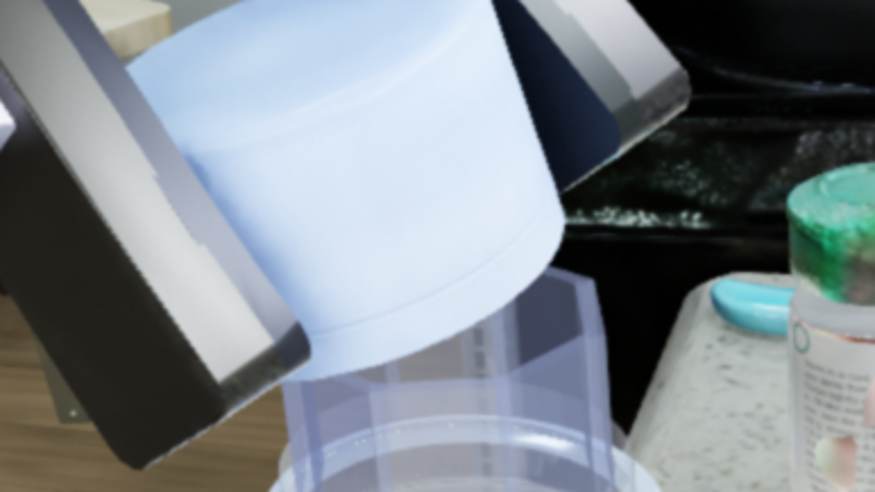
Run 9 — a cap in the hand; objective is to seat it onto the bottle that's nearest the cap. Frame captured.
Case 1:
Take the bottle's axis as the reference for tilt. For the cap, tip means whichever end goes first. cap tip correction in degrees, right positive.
-12
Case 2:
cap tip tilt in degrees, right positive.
12
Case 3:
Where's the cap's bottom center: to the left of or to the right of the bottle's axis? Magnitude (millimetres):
Left, 5 mm
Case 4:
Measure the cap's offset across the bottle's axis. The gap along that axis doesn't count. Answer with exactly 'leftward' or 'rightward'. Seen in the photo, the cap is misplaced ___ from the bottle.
leftward
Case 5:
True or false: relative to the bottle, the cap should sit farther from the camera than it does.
True
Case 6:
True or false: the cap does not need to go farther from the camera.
False
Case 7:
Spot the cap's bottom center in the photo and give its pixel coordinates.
[355, 272]
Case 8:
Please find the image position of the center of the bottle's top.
[436, 316]
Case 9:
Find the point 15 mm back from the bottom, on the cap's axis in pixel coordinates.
[290, 92]
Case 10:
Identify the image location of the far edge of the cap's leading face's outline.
[349, 190]
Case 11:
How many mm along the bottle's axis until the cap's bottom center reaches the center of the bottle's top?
6 mm
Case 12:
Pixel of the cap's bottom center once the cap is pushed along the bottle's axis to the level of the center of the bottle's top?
[363, 340]
